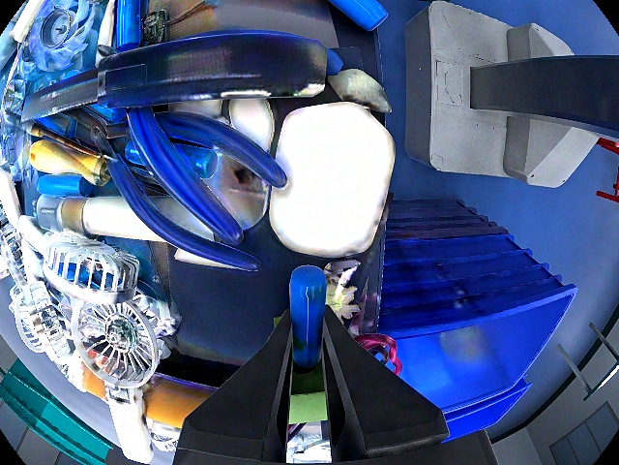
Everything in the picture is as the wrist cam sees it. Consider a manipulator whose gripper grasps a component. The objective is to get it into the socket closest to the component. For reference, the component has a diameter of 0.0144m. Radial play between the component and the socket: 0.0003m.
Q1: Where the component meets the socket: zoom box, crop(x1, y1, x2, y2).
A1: crop(220, 250, 350, 380)
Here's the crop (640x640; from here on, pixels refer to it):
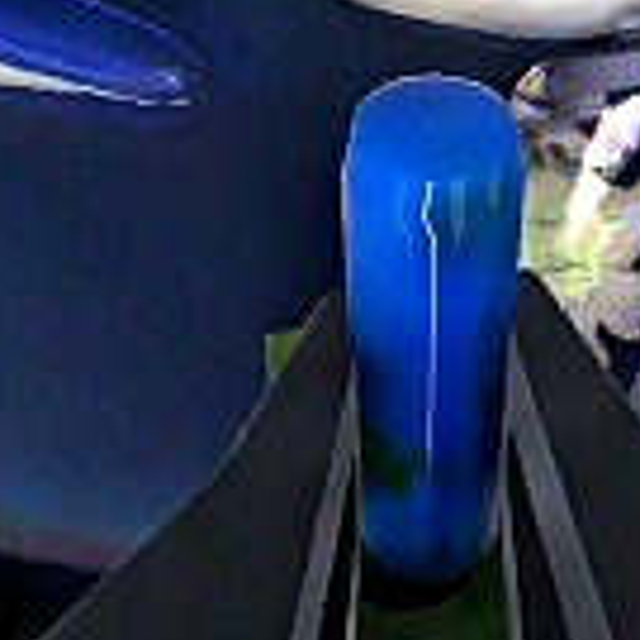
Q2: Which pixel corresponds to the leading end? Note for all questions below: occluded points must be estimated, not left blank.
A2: x=428, y=529
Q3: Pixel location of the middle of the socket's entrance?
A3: x=404, y=553
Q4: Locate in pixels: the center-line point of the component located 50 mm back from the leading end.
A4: x=431, y=187
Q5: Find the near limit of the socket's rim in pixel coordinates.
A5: x=405, y=611
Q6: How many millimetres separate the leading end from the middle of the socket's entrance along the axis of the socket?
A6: 2 mm
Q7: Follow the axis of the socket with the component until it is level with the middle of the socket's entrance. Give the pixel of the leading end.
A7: x=428, y=539
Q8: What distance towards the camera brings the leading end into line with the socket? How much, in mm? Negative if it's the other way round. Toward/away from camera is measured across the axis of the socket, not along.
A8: 2
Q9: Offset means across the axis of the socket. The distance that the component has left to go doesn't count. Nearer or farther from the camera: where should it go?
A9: nearer
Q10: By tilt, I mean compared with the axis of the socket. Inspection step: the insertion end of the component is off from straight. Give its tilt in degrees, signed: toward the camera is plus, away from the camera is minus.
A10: -4°
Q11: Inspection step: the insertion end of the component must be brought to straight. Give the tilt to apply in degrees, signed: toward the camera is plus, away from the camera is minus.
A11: 4°
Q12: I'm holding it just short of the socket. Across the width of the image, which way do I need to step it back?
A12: To the left.
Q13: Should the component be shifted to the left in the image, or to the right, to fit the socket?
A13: It should be shifted to the left.
